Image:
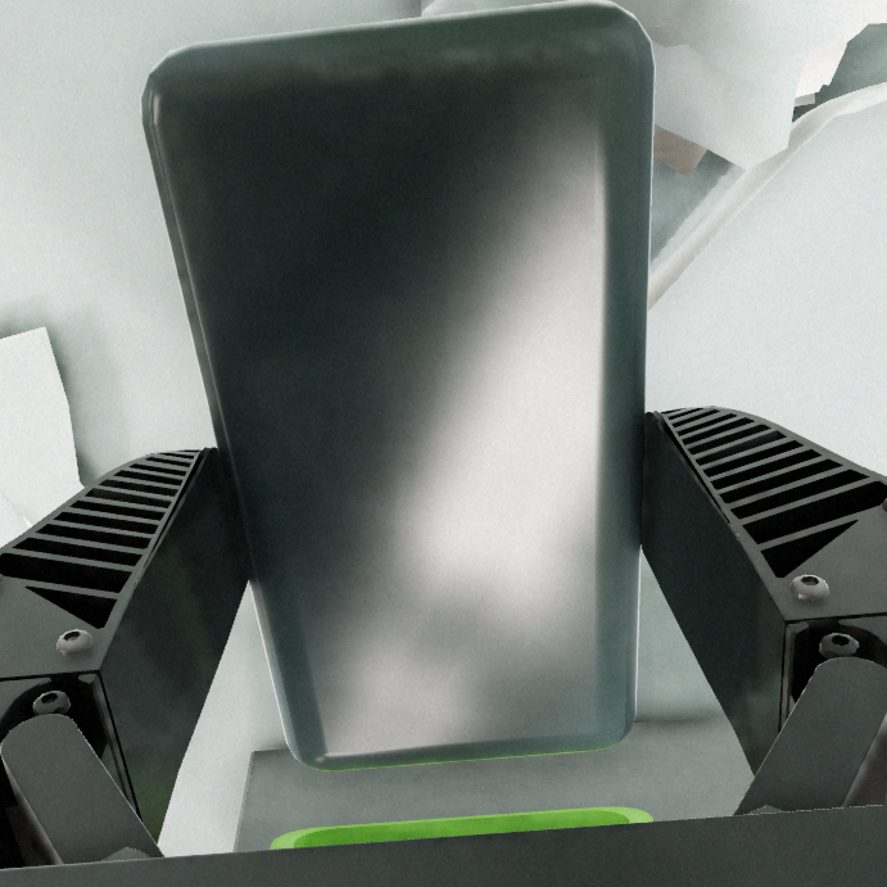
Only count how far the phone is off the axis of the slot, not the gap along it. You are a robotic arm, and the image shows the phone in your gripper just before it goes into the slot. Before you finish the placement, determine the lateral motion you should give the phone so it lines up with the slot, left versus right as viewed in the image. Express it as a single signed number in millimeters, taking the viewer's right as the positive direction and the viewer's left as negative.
-1.5 mm
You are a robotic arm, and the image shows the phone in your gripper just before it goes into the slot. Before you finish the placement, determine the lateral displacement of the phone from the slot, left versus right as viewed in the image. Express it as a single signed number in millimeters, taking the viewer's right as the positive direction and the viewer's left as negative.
+1.5 mm
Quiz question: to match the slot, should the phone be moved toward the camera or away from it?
Toward it
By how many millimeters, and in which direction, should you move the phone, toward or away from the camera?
2.5 mm toward the camera
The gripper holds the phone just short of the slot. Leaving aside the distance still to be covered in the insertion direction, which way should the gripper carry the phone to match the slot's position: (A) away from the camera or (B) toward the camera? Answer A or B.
B
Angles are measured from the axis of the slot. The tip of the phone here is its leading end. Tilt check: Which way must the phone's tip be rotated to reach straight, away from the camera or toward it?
The tip must be rotated 11.1° toward the camera.
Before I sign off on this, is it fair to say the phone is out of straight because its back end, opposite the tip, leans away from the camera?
No
